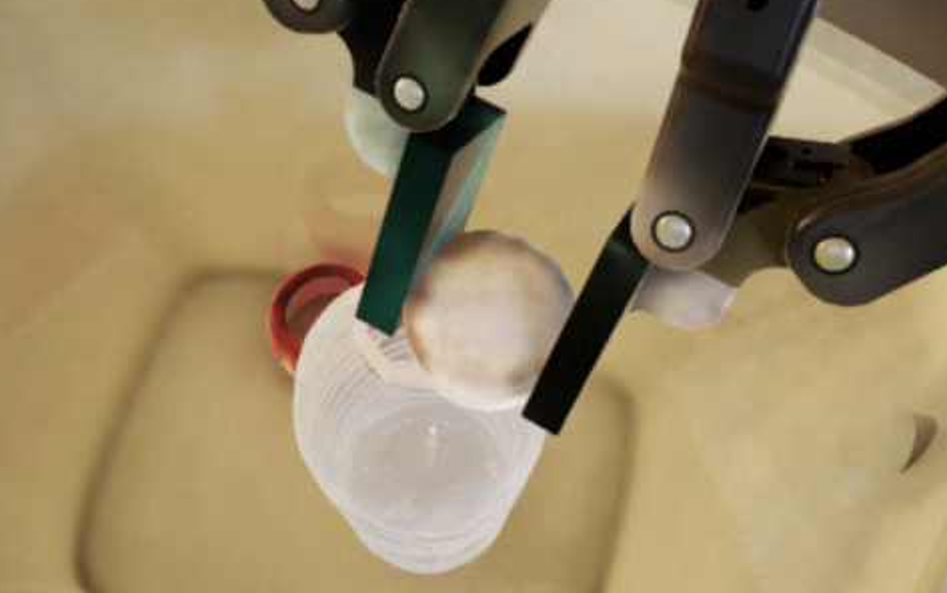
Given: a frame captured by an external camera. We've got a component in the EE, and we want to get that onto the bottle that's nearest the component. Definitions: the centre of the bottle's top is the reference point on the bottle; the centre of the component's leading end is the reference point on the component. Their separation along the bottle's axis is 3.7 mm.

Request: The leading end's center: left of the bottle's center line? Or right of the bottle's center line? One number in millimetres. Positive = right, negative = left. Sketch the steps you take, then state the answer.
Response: Leading end at (489,332), bottle at (416,312)
Gap along the axis ≈ 3.7 mm
Pushed straight on, it lands at (487,339)
Its miss has a component of 73.0 px right
Scale that way ≈ 5.58 px/mm
Offset = 73.0 / 5.58 = 13.1 mm
Answer: 13.1
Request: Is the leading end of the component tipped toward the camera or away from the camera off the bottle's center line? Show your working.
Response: Leading end at (489,332)
10 mm back along its center line: (489,314)
If it were straight, that would be at (492,311)
The difference has a component of 3.3 px toward the camera
At about 5.68 px/mm, that's 3.3 / 5.68 = 0.6 mm
Its top leans asin(0.6 / 10) = 3° that way, so its leading end points away from the camera
Answer: Away
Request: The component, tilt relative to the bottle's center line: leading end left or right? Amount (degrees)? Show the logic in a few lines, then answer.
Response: Leading end at (489,332)
10 mm back along its center line: (489,314)
If it were straight, that would be at (492,311)
The difference has a component of 2.8 px left
At about 6.08 px/mm, that's 2.8 / 6.08 = 0.5 mm
Its top leans asin(0.5 / 10) = 3° that way, so its leading end points right
Answer: 3° right
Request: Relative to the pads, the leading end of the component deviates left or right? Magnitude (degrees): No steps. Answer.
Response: 0°
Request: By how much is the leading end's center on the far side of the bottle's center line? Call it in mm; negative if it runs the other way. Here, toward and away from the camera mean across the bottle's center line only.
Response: -4.4
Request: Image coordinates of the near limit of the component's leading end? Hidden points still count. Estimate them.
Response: (486,412)
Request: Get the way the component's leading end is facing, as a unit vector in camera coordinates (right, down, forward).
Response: [-0.02, 0.35, 0.94]
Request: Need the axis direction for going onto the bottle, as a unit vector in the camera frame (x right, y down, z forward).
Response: [-0.06, 0.40, 0.91]
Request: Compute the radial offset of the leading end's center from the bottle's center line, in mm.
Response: 13.8
